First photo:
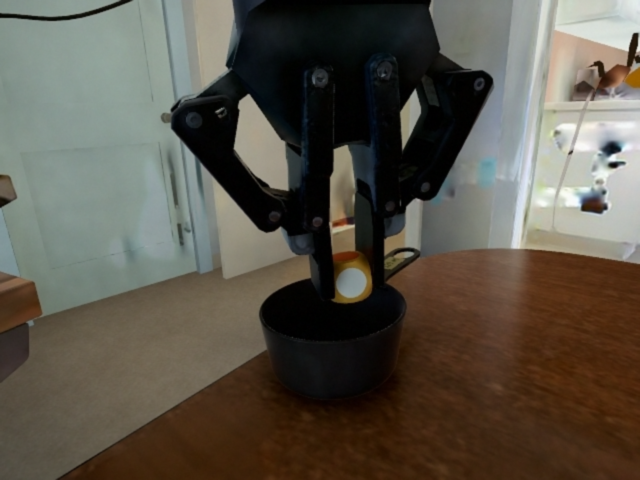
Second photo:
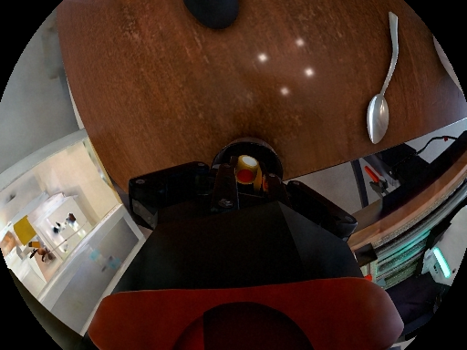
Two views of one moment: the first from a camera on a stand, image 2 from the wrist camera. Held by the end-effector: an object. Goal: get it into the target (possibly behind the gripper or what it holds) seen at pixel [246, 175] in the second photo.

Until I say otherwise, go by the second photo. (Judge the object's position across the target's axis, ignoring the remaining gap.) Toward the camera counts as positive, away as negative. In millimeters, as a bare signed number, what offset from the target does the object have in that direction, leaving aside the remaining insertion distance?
20.7
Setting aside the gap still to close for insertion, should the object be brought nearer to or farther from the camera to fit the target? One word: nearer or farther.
farther
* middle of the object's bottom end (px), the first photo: [349, 295]
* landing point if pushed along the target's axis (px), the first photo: [350, 320]
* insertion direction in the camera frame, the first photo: [0.03, 0.95, 0.30]
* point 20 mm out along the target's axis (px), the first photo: [331, 272]
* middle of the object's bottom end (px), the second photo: [246, 164]
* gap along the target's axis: 14.2 mm
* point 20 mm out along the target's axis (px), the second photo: [244, 184]
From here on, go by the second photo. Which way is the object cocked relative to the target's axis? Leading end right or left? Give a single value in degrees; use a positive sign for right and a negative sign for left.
-5
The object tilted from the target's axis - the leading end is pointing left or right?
left
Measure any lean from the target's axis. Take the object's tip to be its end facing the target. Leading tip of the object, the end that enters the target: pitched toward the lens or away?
Toward the lens
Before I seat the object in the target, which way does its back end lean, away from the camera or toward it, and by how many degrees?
Away from the camera, by 5 degrees.
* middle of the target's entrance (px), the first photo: [332, 304]
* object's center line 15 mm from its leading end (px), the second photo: [245, 172]
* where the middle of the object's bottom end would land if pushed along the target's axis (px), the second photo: [247, 158]
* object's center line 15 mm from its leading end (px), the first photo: [346, 268]
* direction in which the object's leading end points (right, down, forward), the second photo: [0.10, -0.56, 0.82]
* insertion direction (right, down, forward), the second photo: [0.17, -0.47, 0.86]
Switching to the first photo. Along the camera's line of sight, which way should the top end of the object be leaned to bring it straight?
Toward the camera
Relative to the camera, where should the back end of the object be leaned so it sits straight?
Toward the camera
